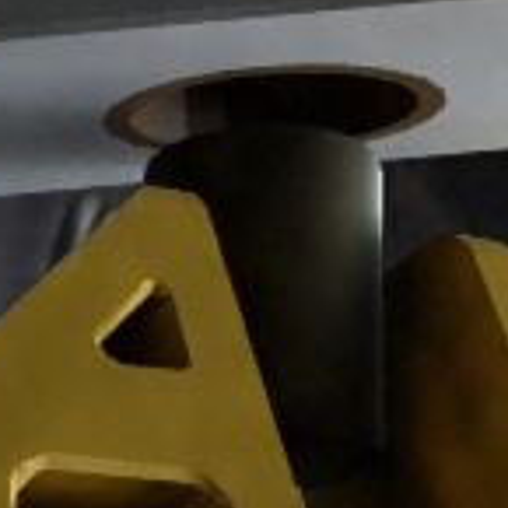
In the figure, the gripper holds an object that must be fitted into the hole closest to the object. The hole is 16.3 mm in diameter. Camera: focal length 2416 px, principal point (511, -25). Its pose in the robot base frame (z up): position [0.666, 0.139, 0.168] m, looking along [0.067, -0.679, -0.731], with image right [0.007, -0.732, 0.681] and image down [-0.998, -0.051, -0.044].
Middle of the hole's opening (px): (276, 113)
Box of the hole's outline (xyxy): [130, 72, 419, 149]
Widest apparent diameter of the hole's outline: 289 px
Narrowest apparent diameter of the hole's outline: 75 px
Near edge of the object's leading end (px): (259, 120)
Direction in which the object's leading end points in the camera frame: [-0.07, -0.90, 0.44]
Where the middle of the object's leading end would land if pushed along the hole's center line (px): (260, 136)
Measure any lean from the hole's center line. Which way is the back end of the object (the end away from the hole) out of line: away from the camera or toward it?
Toward it
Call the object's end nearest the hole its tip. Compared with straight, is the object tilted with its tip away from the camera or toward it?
It's tilted with its tip away from the camera.
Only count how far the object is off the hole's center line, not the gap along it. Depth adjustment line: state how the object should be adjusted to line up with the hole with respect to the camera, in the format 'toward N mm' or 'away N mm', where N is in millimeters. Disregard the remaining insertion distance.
toward 5.1 mm
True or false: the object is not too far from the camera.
False
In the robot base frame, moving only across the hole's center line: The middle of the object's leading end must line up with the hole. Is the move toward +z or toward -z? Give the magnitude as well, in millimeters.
+z, 4.4 mm
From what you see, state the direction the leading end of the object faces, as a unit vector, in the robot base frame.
[0.92, -0.20, -0.33]
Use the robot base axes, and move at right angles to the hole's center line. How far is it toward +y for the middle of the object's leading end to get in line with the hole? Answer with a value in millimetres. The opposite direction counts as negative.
2.3
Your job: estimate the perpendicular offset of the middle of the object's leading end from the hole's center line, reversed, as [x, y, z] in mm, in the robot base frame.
[1.3, 2.3, 4.4]
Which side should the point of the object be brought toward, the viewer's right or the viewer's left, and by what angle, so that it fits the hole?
The viewer's left, 2°
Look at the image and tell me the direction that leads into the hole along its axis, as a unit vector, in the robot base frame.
[0.97, -0.09, -0.24]
